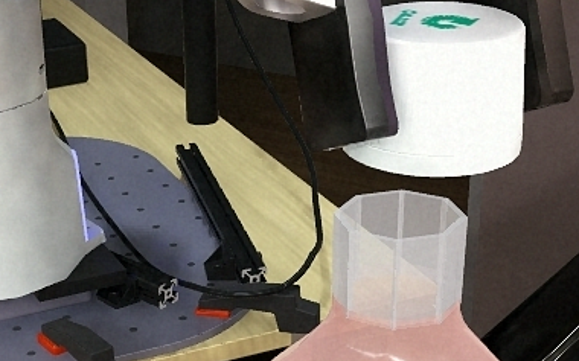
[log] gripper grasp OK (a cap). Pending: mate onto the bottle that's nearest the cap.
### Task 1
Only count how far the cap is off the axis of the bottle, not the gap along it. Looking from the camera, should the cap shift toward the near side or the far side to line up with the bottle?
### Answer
Far side

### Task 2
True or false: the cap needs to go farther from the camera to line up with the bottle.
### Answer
True
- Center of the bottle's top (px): [399, 214]
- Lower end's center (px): [429, 145]
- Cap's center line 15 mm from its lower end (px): [435, 66]
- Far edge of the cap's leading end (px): [430, 115]
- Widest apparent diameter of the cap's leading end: 179 px
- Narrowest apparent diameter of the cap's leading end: 62 px
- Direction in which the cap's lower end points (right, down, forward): [0.04, 0.87, 0.49]
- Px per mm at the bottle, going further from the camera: 1.9
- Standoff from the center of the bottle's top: 22 mm
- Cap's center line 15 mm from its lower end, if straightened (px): [434, 66]
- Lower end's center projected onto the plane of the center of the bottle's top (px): [422, 253]
